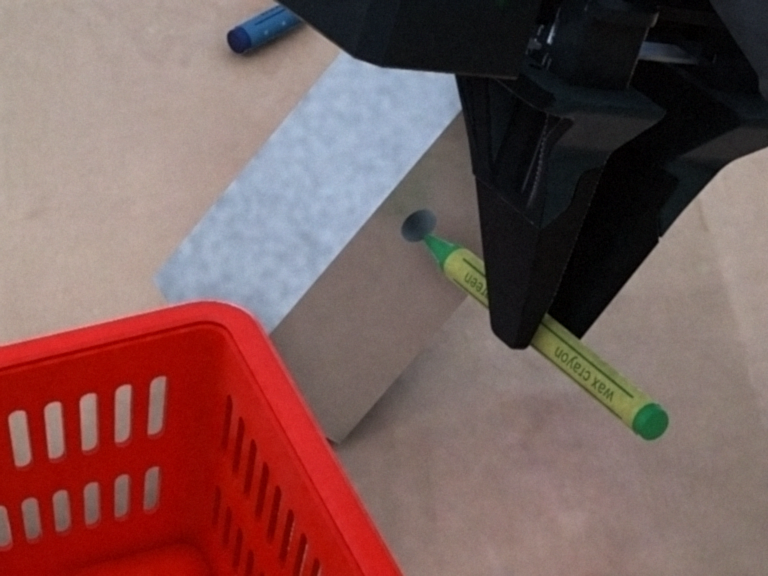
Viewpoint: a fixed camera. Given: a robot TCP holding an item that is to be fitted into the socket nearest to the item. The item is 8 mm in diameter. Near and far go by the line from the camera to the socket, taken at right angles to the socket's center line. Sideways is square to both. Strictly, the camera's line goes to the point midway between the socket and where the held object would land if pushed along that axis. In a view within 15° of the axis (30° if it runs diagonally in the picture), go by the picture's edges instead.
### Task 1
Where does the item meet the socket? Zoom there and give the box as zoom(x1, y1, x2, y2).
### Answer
zoom(340, 170, 510, 340)
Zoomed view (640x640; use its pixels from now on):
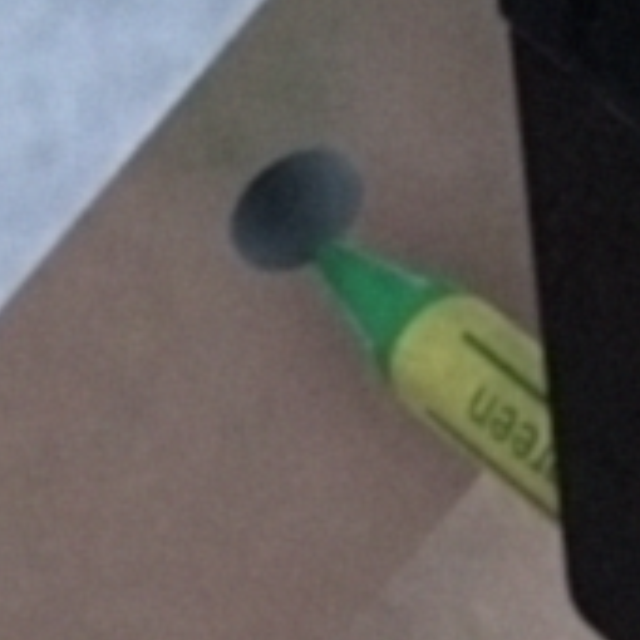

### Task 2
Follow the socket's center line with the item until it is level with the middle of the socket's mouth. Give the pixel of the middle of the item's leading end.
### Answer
[304, 228]

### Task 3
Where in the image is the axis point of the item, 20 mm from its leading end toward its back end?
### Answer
[498, 397]

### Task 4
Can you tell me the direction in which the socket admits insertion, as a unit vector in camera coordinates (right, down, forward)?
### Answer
[-0.43, -0.57, 0.71]

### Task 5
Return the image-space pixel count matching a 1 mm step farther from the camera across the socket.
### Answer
11.4

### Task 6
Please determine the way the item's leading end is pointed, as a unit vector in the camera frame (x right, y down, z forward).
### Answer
[-0.52, -0.45, 0.73]

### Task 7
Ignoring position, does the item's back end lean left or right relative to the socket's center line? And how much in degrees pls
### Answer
Right, 8°

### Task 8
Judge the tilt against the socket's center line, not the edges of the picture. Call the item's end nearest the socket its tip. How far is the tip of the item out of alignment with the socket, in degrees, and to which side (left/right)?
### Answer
8 degrees, left

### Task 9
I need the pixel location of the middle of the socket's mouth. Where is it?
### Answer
[296, 210]

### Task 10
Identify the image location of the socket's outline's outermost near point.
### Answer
[263, 168]

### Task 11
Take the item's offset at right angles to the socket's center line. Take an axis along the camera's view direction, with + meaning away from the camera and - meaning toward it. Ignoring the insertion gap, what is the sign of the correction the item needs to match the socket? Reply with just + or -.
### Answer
-

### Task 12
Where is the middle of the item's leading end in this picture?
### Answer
[325, 254]

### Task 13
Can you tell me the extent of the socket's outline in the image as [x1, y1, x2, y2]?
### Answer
[229, 148, 363, 272]

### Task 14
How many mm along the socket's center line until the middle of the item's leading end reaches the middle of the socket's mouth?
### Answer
3.0 mm

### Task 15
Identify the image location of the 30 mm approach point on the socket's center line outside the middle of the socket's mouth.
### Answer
[512, 483]
